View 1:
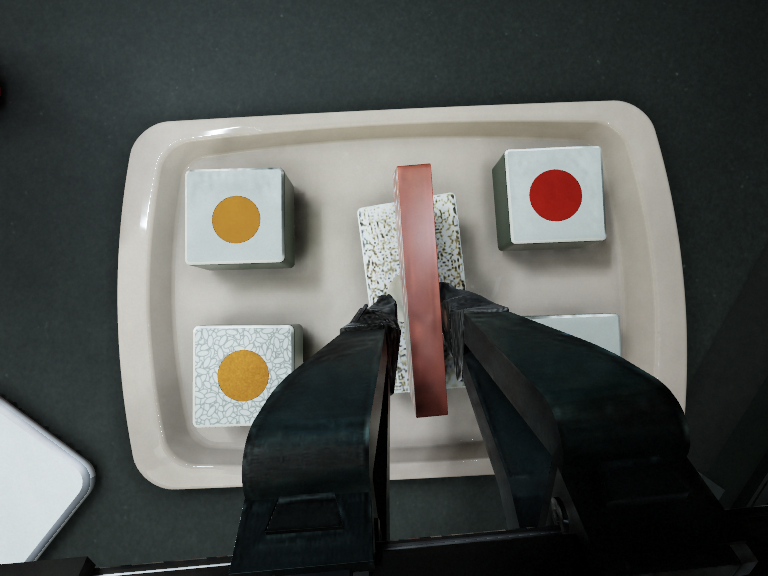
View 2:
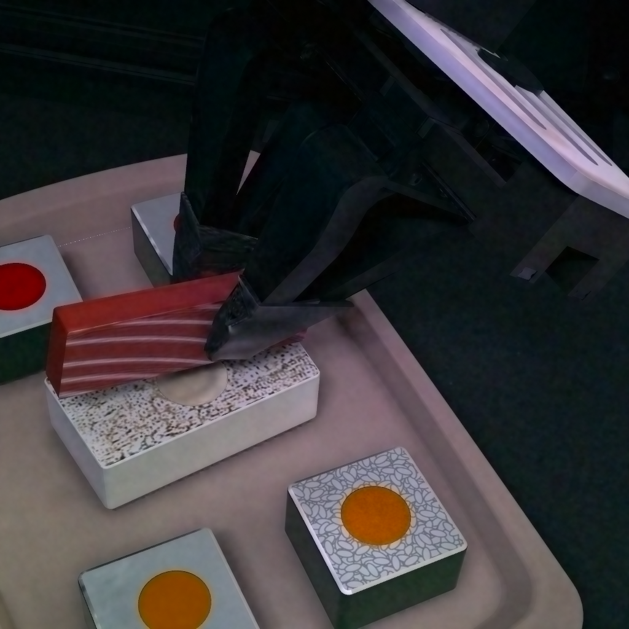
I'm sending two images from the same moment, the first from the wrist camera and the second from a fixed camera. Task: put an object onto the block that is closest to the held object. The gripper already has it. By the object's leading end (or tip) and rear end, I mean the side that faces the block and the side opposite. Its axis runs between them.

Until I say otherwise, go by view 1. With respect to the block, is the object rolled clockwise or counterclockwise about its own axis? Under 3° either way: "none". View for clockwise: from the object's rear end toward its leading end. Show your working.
Across its leading end, its midline runs from (400, 287) to (428, 284)
Matched to the block, that would run from (401, 287) to (428, 284)
So it's rolled about 1° clockwise
So: none
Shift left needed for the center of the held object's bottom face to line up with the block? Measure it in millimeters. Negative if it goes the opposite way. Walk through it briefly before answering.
Leading end at (414, 285), block at (416, 292)
Gap along the axis ≈ 10.3 mm
Pushed straight on, it lands at (412, 287)
Its miss has a component of 4.2 px left
Scale that way ≈ 2.71 px/mm
Offset = 4.2 / 2.71 = 1.5 mm
So: -1.5
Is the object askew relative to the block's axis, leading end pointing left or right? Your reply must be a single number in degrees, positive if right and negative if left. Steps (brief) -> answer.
Leading end at (414, 285)
20 mm back along its center line: (421, 294)
If it were straight, that would be at (420, 281)
The difference has a component of 1.2 px right
At about 3.31 px/mm, that's 1.2 / 3.31 = 0.4 mm
Its rear end leans asin(0.4 / 20) = 1° that way, so its leading end points left
So: -1
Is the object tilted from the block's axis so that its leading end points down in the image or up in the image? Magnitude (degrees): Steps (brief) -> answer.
Leading end at (414, 285)
20 mm back along its center line: (421, 294)
If it were straight, that would be at (420, 281)
The difference has a component of 12.5 px down in the image
At about 3.31 px/mm, that's 12.5 / 3.31 = 3.8 mm
Its rear end leans asin(3.8 / 20) = 11° that way, so its leading end points up in the image
So: up, 11°
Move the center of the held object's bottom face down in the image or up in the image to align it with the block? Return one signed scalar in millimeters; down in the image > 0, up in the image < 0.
1.9
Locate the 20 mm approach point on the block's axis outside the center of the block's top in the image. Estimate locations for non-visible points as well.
(422, 289)
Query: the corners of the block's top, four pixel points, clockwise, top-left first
(356, 202), (456, 192), (478, 384), (375, 396)
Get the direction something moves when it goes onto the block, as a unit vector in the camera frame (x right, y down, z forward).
[-0.02, 0.06, 1.00]
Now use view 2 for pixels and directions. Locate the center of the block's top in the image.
(186, 375)
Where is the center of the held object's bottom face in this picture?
(180, 358)
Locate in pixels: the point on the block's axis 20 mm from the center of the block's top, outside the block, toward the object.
(184, 329)
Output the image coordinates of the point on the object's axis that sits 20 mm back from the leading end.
(191, 305)
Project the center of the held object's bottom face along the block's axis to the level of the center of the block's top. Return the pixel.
(181, 381)
